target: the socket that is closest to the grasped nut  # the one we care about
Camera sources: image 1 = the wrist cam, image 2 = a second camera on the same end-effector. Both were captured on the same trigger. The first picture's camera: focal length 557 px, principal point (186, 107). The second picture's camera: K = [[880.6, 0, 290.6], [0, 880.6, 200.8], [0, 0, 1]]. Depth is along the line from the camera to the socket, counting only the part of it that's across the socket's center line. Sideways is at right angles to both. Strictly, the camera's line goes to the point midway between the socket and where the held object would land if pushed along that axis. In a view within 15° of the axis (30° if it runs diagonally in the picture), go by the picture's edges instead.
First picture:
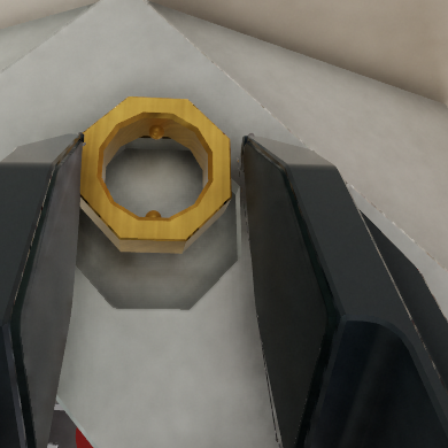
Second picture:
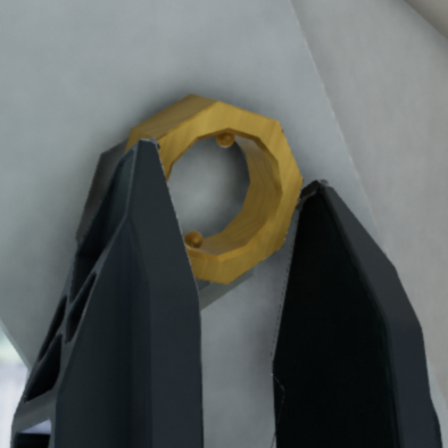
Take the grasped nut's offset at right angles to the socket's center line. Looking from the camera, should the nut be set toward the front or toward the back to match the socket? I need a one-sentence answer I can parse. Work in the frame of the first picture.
It should be set toward the front.
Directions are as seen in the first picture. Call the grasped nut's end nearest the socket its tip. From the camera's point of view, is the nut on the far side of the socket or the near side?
The far side
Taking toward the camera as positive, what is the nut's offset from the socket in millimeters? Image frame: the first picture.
-6.5 mm
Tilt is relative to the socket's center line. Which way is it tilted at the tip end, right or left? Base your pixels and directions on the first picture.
left
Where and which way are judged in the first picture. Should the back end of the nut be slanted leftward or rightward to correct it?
It should be slanted leftward.
